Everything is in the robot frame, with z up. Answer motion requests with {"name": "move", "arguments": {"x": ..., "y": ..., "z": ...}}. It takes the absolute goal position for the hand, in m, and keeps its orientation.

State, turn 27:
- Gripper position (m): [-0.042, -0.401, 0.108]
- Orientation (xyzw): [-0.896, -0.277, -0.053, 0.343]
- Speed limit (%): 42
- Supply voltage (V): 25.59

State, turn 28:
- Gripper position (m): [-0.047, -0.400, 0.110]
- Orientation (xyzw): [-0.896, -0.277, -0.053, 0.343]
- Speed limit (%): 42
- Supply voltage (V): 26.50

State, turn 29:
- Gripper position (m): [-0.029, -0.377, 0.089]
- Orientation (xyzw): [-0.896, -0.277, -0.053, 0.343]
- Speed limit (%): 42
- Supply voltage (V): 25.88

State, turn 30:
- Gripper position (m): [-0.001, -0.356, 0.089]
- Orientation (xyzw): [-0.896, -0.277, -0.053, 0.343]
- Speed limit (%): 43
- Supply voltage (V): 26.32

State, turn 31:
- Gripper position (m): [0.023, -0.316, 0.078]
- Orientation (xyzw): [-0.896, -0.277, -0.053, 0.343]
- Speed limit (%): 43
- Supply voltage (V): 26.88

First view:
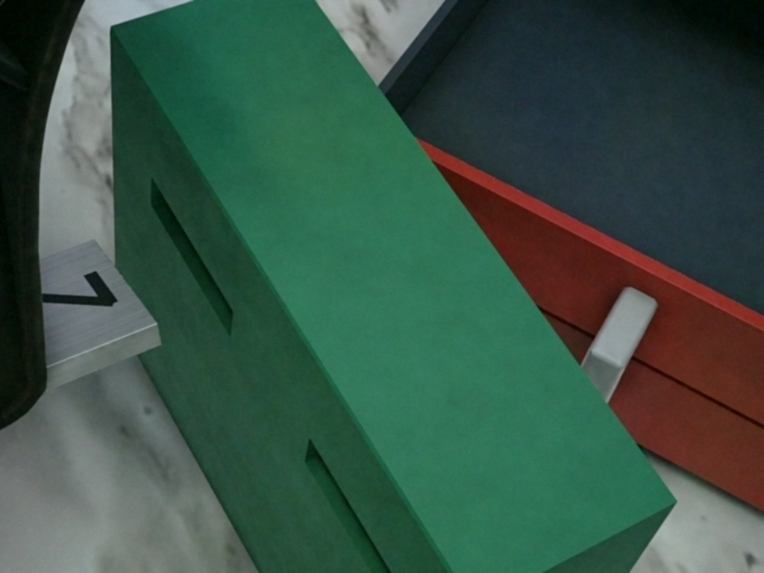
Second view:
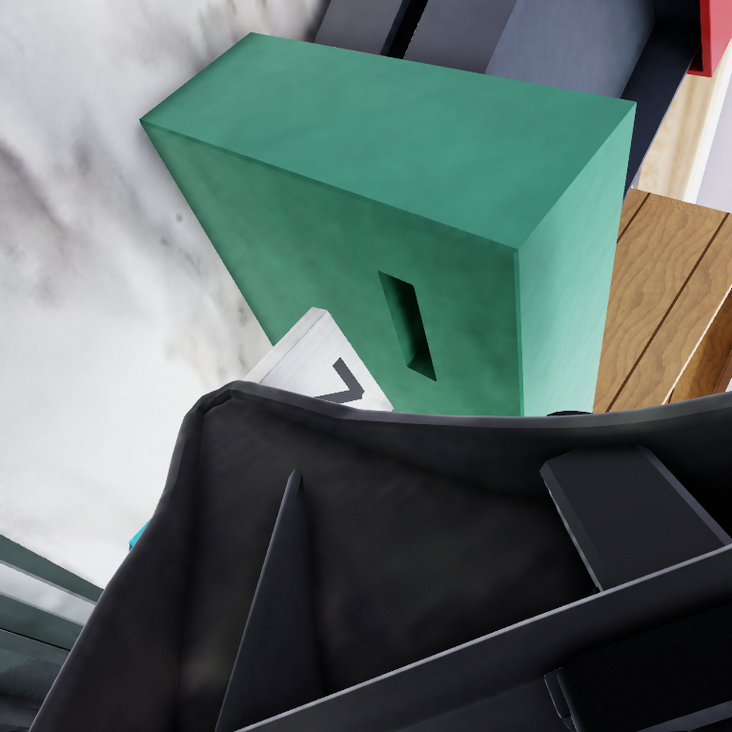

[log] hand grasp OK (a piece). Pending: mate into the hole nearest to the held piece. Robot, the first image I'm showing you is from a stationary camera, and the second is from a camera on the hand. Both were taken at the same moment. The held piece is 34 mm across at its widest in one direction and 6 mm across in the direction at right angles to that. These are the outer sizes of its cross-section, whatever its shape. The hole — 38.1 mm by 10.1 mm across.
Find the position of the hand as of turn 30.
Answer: [-0.001, -0.356, 0.089]
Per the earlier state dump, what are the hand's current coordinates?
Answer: [0.023, -0.316, 0.078]
